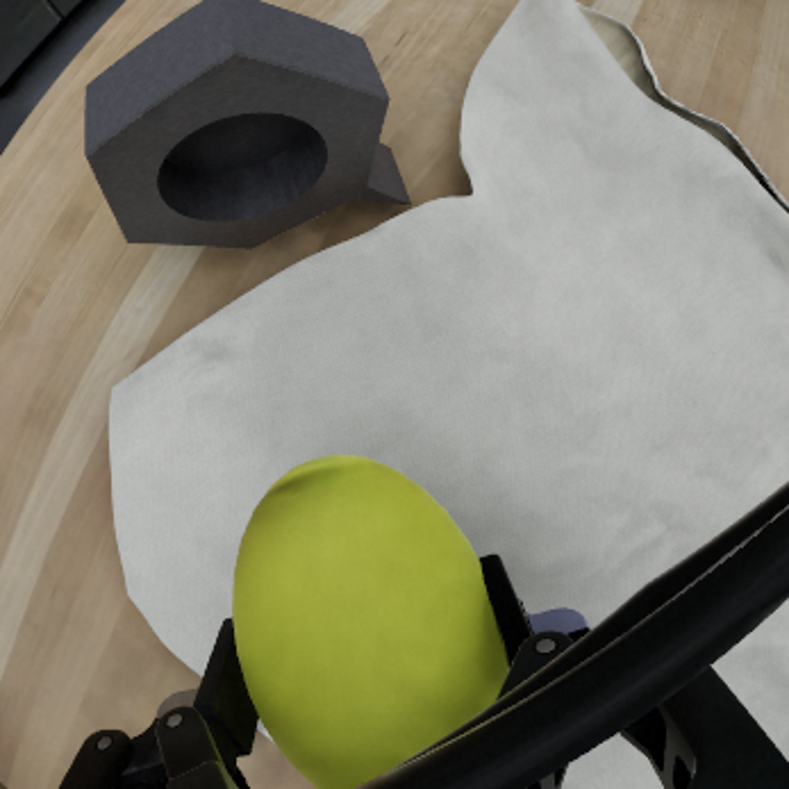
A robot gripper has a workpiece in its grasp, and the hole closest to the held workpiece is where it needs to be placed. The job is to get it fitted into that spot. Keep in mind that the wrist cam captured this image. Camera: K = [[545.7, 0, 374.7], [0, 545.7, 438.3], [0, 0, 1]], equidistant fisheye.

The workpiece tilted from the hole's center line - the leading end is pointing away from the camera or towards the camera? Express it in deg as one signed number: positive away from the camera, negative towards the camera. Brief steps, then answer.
If it were straight, the workpiece would be seen about 83° from end-on
It's seen about 83° from end-on
Its back end leans 83 - 83 = 0°
Final answer: 0
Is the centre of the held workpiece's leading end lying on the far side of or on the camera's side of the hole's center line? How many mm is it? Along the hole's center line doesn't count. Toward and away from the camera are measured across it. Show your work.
Leading end at [315, 458], hole at [243, 172]
Gap along the axis ≈ 108.5 mm
Pushed straight in, it lands at [240, 148]
Its miss has a component of 24.3 px towards the camera
Scale that way ≈ 1.72 px/mm
Offset = 24.3 / 1.72 = 14.1 mm
Final answer: 14.1 mm to the camera's side
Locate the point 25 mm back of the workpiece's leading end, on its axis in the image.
[341, 545]
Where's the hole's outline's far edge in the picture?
[253, 217]
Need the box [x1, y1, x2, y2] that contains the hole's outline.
[157, 113, 327, 221]
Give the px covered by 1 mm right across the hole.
2.8
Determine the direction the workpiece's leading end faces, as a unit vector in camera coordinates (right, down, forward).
[-0.28, -0.95, 0.12]
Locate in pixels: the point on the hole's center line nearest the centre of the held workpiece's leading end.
[314, 464]
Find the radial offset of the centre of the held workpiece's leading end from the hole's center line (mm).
14.1
